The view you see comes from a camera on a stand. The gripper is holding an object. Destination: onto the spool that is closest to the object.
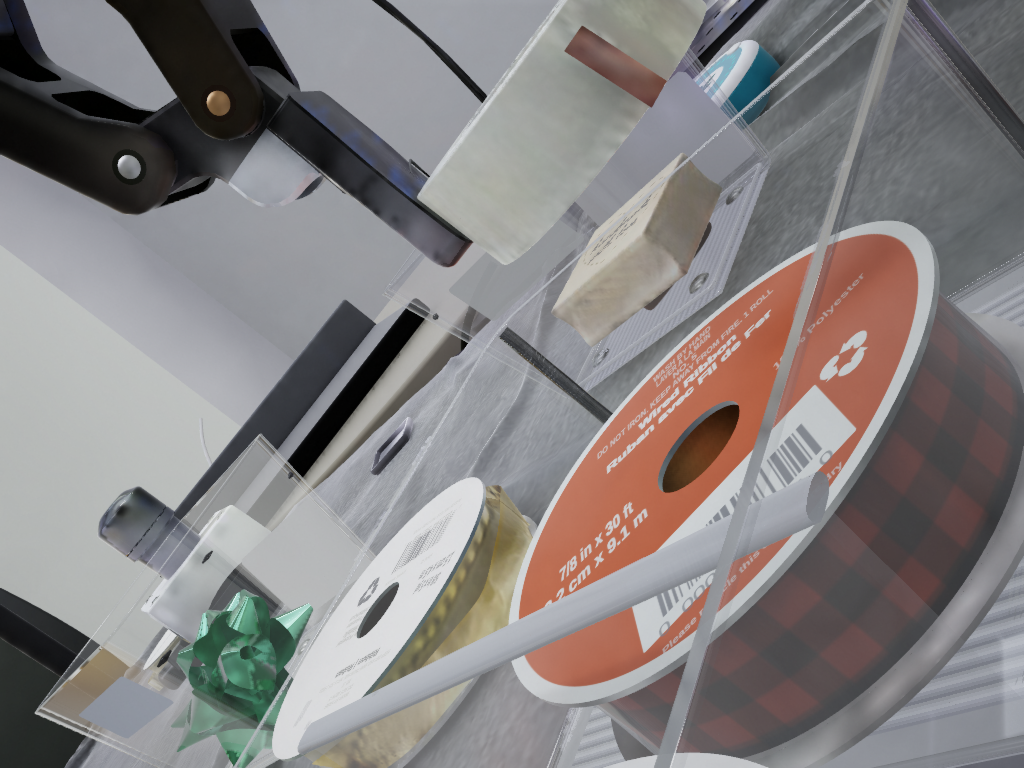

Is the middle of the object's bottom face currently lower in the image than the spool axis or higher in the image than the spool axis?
higher
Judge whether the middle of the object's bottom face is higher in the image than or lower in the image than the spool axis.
higher
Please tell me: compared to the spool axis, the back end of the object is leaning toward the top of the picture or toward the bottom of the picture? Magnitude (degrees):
3 deg down
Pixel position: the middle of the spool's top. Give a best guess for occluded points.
[696, 445]
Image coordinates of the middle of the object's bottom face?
[602, 136]
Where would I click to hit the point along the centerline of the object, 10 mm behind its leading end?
[555, 97]
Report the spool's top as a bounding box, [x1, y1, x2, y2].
[508, 221, 938, 699]
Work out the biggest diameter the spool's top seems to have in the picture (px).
603
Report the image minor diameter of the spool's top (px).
224
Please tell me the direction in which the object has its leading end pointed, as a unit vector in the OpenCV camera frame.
[0.79, 0.58, 0.19]
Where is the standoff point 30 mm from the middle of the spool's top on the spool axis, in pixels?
[564, 335]
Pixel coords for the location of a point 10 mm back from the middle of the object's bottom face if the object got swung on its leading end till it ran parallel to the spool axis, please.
[557, 95]
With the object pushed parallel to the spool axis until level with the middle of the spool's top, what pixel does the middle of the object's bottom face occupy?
[799, 311]
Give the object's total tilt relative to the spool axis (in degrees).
3
